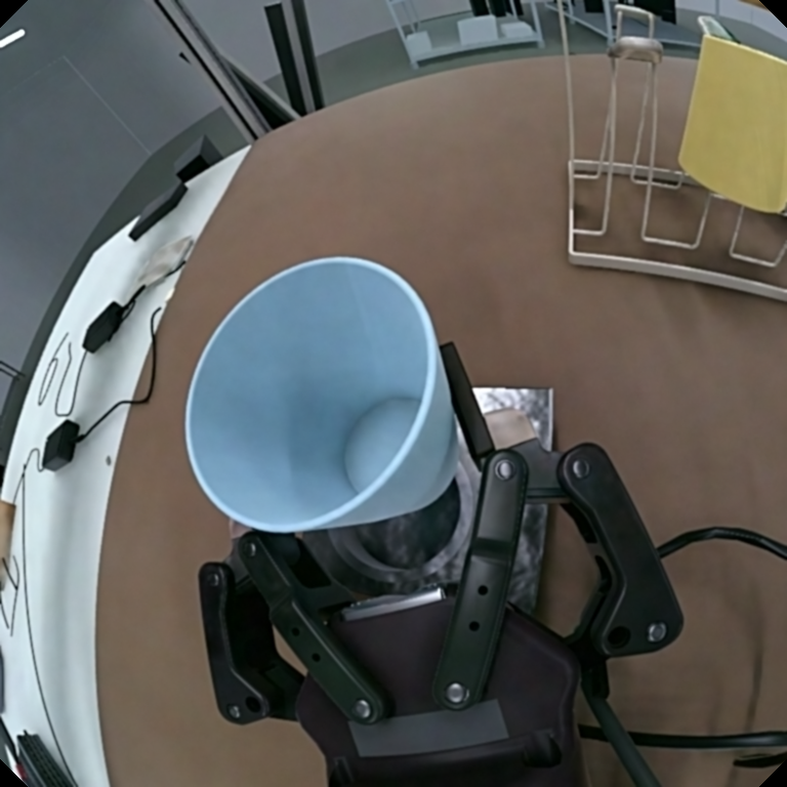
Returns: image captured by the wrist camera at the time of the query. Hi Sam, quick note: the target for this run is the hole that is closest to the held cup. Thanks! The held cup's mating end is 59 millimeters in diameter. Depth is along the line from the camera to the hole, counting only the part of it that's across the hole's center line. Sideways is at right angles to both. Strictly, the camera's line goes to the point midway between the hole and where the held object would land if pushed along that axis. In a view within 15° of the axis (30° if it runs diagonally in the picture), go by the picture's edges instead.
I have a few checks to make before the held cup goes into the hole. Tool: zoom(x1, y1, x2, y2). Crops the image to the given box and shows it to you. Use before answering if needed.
zoom(210, 270, 610, 670)
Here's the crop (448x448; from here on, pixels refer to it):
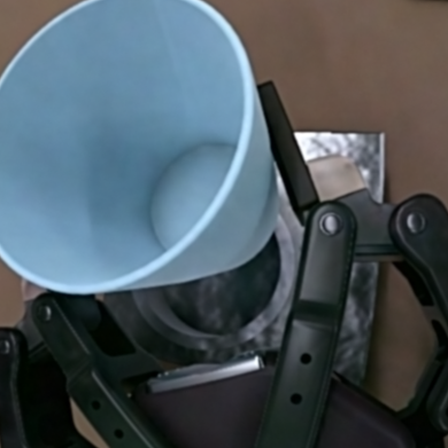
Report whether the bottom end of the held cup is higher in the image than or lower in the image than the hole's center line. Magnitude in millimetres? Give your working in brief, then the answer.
Leading end at [212, 205], hole at [206, 263]
Gap along the axis ≈ 11.1 mm
Pushed straight in, it lands at [220, 212]
Its miss has a component of 51.6 px toward the top of the picture
Scale that way ≈ 2.41 px/mm
Offset = 51.6 / 2.41 = 21.4 mm
So: 21.4 mm higher
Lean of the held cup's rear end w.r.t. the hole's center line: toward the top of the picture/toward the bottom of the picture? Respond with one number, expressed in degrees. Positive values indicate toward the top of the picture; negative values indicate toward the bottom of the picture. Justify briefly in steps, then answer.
Leading end at [212, 205]
50 mm back along its center line: [155, 169]
If it were straight, that would be at [156, 159]
The difference has a component of 8.2 px toward the bottom of the picture
At about 3.46 px/mm, that's 8.2 / 3.46 = 2.4 mm
Its rear end leans asin(2.4 / 50) = 3° that way, so its leading end points toward the top of the picture
So: -3
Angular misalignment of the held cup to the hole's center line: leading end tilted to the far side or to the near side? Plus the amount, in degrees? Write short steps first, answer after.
Leading end at [212, 205]
50 mm back along its center line: [155, 169]
If it were straight, that would be at [156, 159]
The difference has a component of 4.3 px to the near side
At about 2.89 px/mm, that's 4.3 / 2.89 = 1.5 mm
Its rear end leans asin(1.5 / 50) = 2° that way, so its leading end points to the far side
So: 2° to the far side
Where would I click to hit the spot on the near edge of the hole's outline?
[270, 302]
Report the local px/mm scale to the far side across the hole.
2.3
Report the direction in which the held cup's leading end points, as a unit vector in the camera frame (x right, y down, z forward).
[0.34, 0.35, 0.87]
